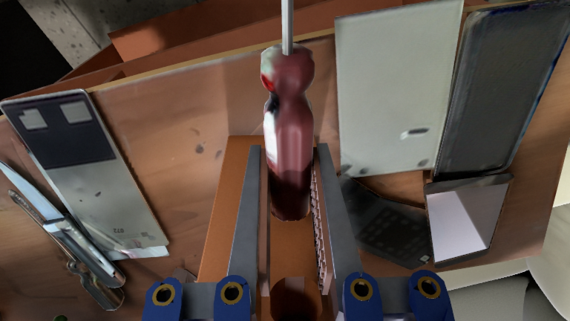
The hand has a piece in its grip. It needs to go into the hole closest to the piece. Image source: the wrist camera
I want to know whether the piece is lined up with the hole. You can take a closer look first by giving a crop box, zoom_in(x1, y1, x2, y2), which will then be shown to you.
zoom_in(130, 30, 410, 310)
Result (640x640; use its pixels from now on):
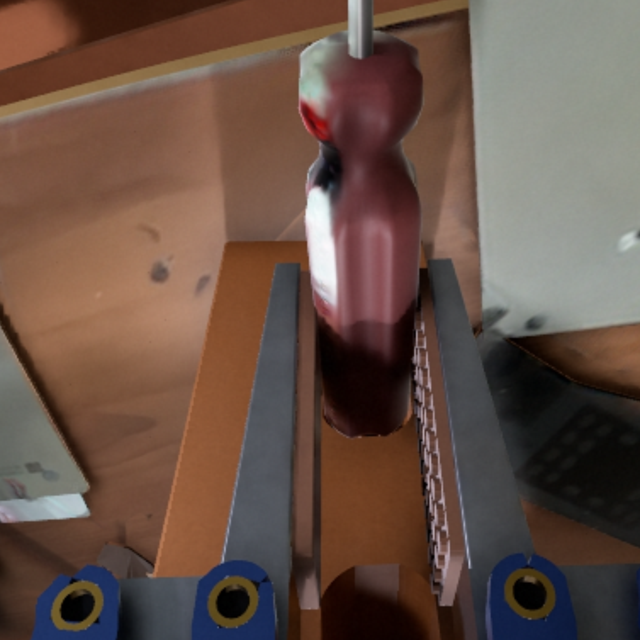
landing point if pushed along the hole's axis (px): (366, 440)
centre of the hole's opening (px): (367, 401)
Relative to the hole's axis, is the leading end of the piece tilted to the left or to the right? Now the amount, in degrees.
1 degree right
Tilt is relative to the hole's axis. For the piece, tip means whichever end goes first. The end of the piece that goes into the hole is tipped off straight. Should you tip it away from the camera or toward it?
toward
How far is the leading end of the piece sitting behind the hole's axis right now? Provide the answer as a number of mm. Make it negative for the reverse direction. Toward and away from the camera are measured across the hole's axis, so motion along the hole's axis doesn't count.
-12
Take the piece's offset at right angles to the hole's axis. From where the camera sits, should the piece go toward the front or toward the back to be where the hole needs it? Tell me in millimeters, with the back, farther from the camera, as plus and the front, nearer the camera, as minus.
+12 mm
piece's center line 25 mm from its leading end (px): (366, 331)
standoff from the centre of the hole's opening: 11 mm
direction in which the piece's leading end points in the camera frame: [0.02, 0.66, 0.75]
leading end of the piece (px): (366, 404)
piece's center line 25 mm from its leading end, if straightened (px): (367, 312)
